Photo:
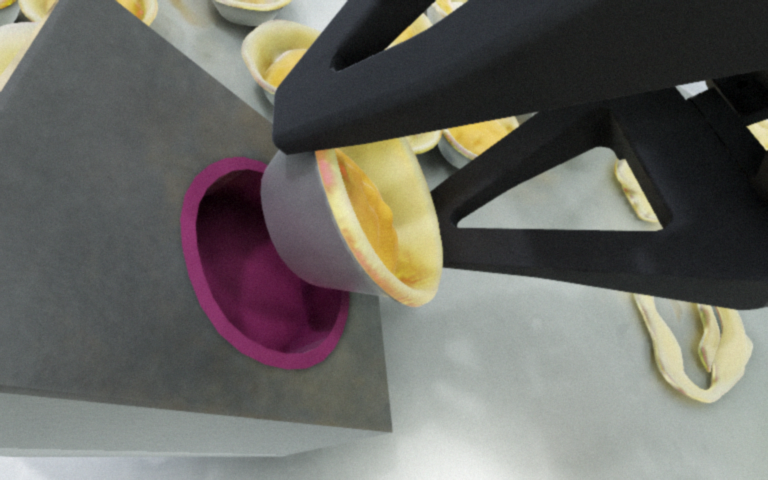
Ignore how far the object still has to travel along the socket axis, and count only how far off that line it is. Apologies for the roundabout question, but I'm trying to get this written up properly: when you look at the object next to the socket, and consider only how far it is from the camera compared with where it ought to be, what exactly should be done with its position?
Move it closer to the camera
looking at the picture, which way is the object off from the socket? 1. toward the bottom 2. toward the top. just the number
2
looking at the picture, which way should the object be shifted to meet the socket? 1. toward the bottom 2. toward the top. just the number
1
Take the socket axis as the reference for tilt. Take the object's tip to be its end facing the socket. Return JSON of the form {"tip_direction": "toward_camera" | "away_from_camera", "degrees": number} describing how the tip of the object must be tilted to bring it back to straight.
{"tip_direction": "away_from_camera", "degrees": 4}
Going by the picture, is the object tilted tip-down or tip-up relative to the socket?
tip-up
